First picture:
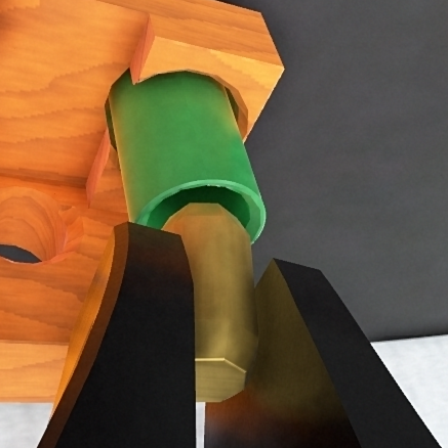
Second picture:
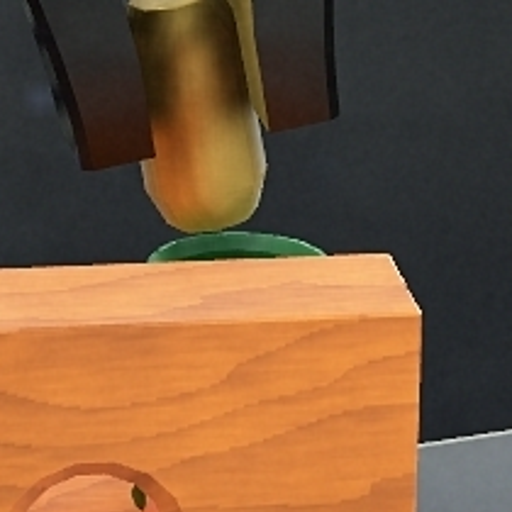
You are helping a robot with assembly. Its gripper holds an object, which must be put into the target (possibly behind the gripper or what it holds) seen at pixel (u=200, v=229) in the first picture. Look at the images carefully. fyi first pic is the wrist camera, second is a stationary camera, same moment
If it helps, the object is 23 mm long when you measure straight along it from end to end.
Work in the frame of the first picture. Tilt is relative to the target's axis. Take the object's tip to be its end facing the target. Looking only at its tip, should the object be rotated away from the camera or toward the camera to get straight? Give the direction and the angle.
Toward the camera, 6.2°
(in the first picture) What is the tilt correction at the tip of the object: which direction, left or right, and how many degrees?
Left, 9.0°
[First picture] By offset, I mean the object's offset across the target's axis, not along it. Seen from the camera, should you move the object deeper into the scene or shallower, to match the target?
Deeper
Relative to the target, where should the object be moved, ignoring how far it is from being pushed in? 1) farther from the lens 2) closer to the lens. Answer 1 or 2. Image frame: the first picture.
1
